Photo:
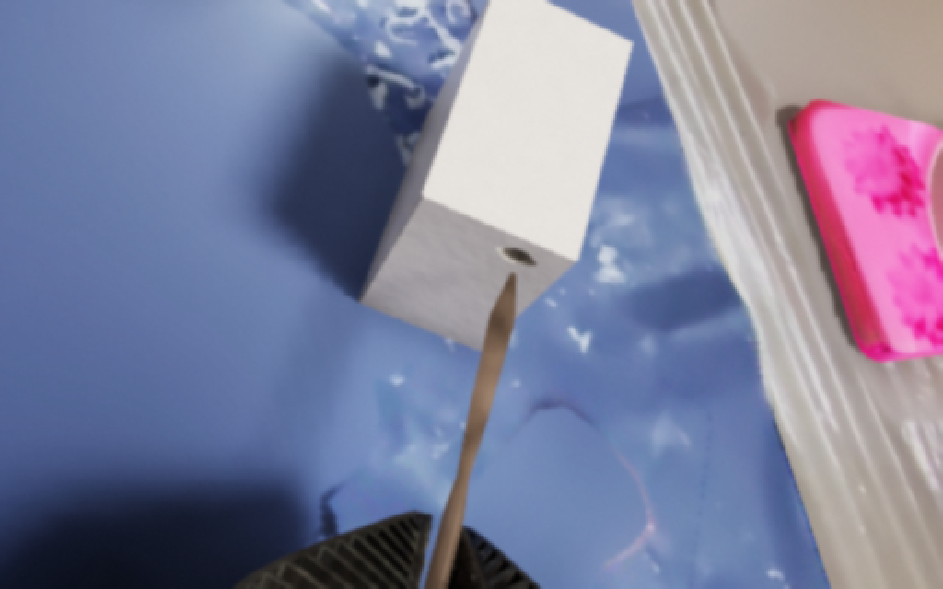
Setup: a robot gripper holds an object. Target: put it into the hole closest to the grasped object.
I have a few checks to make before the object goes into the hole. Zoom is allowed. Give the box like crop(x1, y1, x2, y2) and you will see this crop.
crop(430, 180, 620, 370)
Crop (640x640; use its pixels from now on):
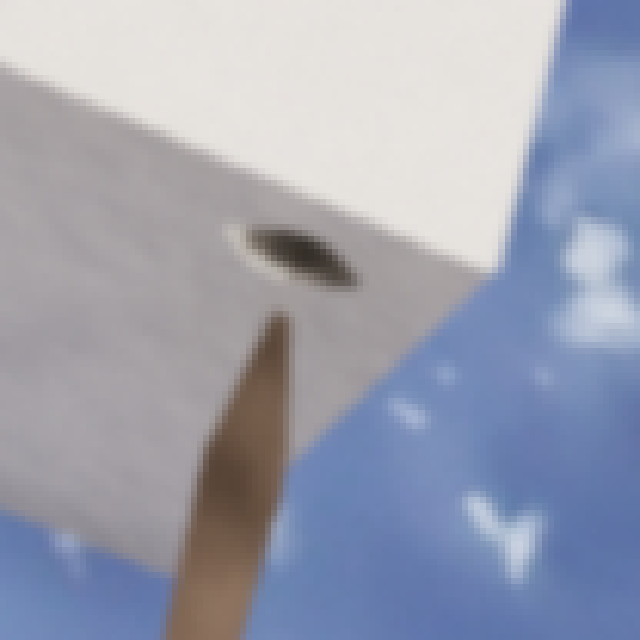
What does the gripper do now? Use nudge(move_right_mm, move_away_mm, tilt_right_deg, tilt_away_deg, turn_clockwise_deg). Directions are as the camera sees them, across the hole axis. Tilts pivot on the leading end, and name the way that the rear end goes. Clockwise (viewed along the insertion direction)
nudge(-0.3, -2.8, -2, 1, 0)
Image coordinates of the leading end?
(281, 316)
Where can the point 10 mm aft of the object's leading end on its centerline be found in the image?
(246, 463)
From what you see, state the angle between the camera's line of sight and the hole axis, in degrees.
60.6
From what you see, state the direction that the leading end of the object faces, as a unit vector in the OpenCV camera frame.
[0.23, -0.86, 0.46]
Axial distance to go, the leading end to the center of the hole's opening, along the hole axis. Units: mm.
2.5 mm
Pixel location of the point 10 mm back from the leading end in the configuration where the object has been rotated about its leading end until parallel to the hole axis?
(239, 462)
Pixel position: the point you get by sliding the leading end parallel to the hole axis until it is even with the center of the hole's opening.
(291, 281)
